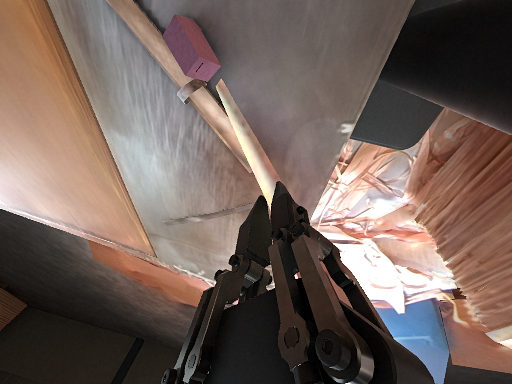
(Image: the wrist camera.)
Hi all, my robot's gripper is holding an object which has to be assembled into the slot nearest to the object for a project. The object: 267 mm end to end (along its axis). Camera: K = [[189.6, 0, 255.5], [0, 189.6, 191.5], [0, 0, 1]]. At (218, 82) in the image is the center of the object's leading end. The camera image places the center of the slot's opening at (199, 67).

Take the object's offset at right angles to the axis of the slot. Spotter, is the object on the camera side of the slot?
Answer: No
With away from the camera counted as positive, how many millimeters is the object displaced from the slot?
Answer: 5.3 mm
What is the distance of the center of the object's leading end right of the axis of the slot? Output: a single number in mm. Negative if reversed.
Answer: 10.9
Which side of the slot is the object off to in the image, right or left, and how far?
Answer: Right, 10.9 mm
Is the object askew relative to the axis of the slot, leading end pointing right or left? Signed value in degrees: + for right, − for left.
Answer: 2.9
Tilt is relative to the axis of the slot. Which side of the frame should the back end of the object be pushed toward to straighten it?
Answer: Right
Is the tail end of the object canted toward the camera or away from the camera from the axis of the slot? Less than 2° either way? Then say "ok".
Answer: Toward
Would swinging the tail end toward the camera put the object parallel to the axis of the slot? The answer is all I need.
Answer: No
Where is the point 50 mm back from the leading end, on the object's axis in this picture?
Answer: (231, 108)
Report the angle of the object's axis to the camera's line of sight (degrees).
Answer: 32.9°
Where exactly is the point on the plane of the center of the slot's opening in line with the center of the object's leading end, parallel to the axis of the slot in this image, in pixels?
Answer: (208, 65)
